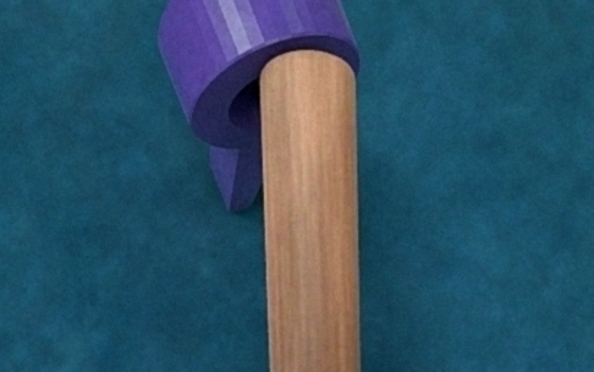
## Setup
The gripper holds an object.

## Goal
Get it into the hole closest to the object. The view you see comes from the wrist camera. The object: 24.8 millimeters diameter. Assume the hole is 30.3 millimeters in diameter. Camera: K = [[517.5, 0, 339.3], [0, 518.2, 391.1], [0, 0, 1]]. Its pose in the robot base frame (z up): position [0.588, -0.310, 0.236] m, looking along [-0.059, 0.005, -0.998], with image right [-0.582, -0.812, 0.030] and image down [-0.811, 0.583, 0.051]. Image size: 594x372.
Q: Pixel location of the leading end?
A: [307, 71]
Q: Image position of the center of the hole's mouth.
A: [277, 100]
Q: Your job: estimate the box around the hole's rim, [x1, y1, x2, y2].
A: [228, 64, 325, 129]
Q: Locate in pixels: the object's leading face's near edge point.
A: [299, 46]
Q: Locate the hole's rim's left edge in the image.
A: [230, 121]
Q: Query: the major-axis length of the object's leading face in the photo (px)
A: 92 px
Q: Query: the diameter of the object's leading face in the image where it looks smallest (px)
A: 47 px
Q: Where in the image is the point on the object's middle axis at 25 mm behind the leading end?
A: [310, 171]
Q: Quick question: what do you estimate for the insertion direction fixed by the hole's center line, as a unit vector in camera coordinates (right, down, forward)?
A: [-0.37, -0.93, -0.06]
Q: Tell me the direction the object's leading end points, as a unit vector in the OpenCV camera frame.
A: [-0.02, -0.99, -0.10]
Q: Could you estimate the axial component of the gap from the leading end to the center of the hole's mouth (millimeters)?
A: 4.8 mm
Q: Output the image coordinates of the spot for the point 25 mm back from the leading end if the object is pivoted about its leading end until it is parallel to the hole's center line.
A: [342, 163]
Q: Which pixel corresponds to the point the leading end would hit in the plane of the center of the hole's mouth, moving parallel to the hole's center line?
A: [300, 54]
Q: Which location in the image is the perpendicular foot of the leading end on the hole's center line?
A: [283, 115]
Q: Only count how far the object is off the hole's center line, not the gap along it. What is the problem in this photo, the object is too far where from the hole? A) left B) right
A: B
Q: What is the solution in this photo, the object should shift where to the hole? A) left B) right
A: A
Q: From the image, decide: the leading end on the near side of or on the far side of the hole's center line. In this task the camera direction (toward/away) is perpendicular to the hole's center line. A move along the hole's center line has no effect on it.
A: near side
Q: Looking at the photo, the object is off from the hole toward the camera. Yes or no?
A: Yes
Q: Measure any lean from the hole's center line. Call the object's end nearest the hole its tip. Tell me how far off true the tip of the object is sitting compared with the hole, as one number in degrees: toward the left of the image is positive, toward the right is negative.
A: -20.5°
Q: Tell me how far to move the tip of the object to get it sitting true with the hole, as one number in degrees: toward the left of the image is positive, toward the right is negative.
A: 20.5°
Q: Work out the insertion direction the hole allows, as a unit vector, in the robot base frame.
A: [0.97, -0.24, 0.00]
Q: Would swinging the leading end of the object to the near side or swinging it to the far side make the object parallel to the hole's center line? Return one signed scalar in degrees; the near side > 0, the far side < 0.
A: -0.4
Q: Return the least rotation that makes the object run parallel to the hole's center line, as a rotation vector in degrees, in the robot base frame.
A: [1, 3, 20]
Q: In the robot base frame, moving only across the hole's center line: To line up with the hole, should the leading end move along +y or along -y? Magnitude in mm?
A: +y, 8.1 mm
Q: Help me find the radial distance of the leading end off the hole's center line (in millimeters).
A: 19.4 mm
